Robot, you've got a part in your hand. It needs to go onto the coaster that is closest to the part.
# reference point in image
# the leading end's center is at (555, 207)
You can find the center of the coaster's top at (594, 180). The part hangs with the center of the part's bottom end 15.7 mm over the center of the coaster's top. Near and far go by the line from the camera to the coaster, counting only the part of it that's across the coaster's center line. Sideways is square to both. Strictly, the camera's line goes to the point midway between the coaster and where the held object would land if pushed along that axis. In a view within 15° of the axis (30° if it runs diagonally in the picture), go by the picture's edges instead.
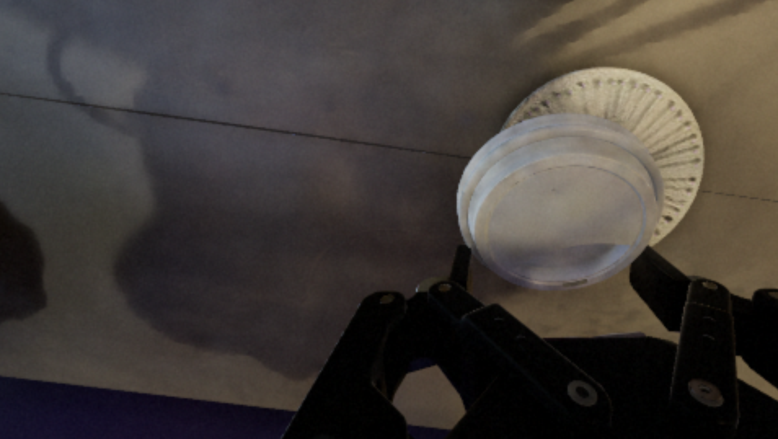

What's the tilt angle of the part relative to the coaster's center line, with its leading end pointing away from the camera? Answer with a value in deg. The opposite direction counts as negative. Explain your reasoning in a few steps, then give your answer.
Leading end at (555, 207)
10 mm back along its center line: (559, 221)
If it were straight, that would be at (559, 217)
The difference has a component of 4.3 px further from the camera
At about 2.06 px/mm, that's 4.3 / 2.06 = 2.1 mm
Its rear end leans asin(2.1 / 10) = 12° that way, so its leading end points nearer to the camera
Answer: -12
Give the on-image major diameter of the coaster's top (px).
223 px
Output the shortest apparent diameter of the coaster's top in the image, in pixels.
193 px
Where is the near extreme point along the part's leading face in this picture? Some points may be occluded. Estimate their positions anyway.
(505, 128)
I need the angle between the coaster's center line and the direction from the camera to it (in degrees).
26 deg
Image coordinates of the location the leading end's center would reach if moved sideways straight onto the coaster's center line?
(603, 193)
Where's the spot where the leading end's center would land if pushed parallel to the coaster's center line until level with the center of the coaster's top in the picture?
(550, 193)
